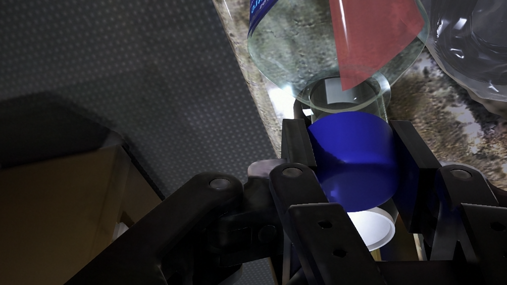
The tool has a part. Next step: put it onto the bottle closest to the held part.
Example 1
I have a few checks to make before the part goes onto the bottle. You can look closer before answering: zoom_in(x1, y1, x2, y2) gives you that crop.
zoom_in(270, 50, 440, 220)
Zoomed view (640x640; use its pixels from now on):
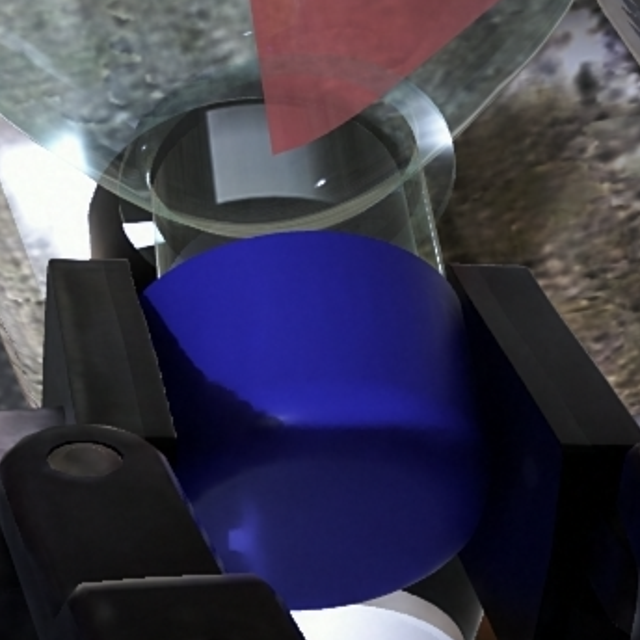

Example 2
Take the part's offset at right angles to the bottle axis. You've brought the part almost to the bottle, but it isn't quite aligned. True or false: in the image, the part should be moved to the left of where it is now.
False

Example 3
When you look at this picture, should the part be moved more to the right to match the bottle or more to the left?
right

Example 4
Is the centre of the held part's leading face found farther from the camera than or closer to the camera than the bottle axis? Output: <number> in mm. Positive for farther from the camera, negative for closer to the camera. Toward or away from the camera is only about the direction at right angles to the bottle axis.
+1.7

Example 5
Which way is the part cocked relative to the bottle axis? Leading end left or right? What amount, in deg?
0 degrees

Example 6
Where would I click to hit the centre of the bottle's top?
(301, 296)

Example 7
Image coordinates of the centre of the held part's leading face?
(285, 347)

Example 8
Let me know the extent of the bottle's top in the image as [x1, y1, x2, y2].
[159, 195, 446, 386]

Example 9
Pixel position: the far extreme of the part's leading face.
(300, 449)

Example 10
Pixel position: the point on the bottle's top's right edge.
(447, 275)

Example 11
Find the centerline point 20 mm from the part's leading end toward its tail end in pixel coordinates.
(313, 533)

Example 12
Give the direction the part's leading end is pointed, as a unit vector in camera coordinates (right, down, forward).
[0.00, -0.77, 0.64]

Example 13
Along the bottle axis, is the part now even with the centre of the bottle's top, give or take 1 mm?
No

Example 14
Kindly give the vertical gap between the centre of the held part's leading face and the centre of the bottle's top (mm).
4.3 mm

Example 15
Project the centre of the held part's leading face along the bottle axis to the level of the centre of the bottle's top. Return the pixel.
(280, 311)
